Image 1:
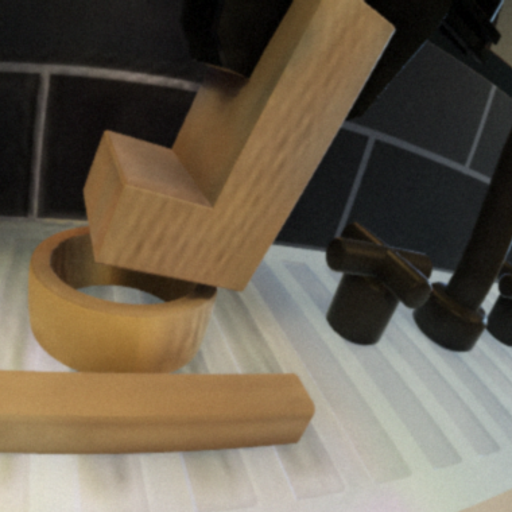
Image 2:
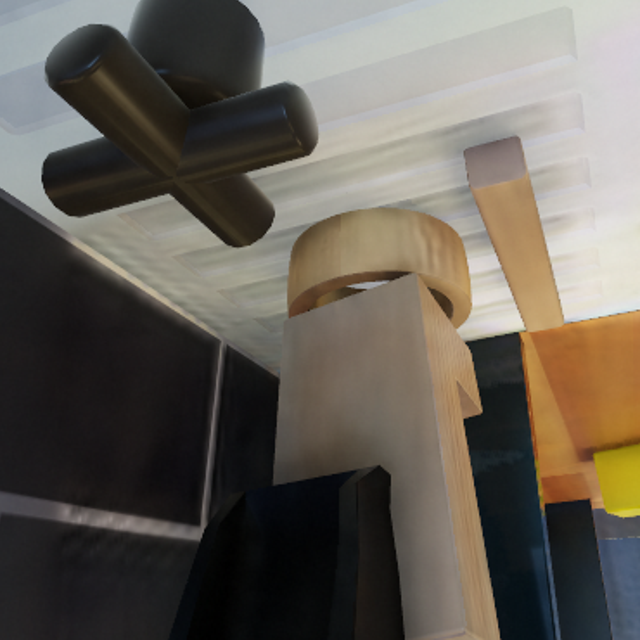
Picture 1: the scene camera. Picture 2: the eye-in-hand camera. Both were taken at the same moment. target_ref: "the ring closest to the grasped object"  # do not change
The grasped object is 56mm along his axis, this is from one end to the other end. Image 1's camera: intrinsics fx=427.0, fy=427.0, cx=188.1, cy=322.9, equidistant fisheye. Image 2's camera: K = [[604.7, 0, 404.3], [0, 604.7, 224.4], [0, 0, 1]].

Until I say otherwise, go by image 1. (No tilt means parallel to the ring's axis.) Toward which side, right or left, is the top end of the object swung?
right
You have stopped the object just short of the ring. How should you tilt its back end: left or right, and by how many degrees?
Left, 12°
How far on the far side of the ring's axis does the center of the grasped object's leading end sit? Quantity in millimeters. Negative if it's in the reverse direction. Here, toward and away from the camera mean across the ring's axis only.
-0.7
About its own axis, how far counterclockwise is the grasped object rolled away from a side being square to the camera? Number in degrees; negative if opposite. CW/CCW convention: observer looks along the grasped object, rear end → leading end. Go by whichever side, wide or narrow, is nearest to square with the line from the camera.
24
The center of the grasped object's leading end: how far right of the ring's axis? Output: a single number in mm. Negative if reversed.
5.6
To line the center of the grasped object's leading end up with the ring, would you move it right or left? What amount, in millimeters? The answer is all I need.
Left, 5.6 mm
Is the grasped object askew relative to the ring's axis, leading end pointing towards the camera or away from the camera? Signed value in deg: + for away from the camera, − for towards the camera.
3
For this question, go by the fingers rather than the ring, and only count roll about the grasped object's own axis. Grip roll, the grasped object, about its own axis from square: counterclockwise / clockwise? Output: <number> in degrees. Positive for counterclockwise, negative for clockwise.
0
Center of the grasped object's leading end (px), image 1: (157, 238)
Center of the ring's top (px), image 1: (125, 263)
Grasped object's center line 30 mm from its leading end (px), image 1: (222, 101)
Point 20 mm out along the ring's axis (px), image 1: (140, 172)
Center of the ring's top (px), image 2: (380, 315)
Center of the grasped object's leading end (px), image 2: (381, 335)
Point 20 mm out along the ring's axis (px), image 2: (385, 406)
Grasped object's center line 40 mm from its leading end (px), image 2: (397, 547)
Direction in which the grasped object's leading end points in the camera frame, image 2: [-0.09, -0.69, 0.72]
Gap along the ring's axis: 7.2 mm
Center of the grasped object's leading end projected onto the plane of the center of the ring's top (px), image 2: (380, 303)
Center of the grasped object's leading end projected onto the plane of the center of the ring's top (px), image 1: (151, 269)
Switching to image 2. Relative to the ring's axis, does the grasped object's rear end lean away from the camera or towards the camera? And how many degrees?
Towards, 12 degrees
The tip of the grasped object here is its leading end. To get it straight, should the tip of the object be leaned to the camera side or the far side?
Lean it 12° to the camera side.
